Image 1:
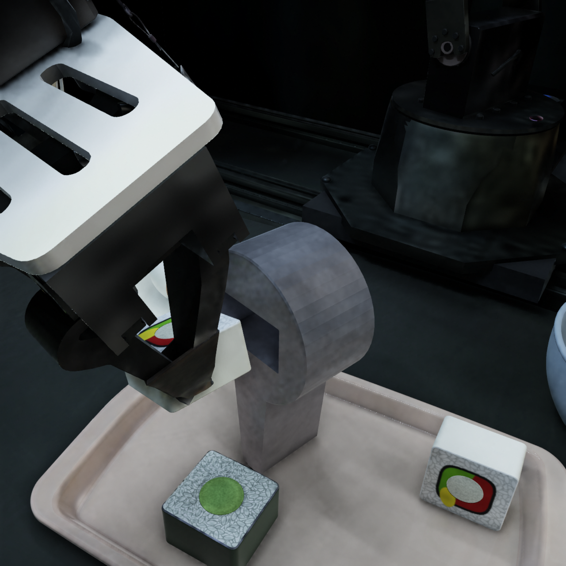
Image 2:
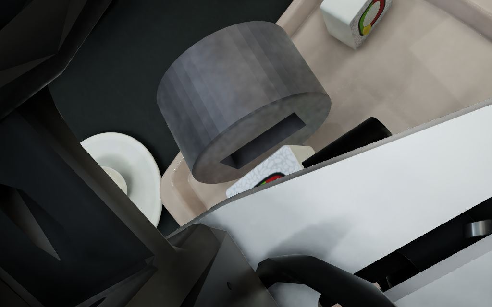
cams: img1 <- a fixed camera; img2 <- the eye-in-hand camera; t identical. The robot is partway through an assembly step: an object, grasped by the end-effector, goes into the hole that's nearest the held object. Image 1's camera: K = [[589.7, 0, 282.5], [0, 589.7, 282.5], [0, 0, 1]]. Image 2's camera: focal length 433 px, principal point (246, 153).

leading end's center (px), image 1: (221, 333)
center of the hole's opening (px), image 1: (247, 329)
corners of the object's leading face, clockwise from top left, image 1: (191, 301), (242, 319), (253, 368), (202, 345)
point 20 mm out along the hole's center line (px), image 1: (208, 349)
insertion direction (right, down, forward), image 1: [0.75, -0.35, 0.56]
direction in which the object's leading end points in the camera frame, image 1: [0.75, -0.36, 0.56]
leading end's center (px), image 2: (266, 167)
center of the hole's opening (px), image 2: (264, 143)
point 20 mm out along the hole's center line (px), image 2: (286, 181)
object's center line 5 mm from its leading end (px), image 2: (272, 177)
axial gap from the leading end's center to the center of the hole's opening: 0.0104 m
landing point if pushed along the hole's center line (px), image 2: (255, 148)
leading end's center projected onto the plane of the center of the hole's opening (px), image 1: (241, 323)
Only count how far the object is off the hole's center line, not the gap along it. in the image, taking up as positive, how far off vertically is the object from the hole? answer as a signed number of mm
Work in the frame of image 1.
+3.4 mm
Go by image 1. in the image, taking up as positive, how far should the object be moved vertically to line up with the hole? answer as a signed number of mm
-3.4 mm
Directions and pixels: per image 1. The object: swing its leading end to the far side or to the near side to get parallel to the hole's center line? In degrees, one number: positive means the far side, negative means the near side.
1
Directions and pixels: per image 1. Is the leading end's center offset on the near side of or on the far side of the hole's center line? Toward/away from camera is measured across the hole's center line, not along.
far side
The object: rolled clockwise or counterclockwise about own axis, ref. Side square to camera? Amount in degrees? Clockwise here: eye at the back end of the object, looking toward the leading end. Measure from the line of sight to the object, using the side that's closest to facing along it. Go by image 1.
27 degrees clockwise
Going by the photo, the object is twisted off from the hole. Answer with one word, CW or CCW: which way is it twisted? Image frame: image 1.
CCW
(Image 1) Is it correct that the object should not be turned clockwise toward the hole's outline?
No
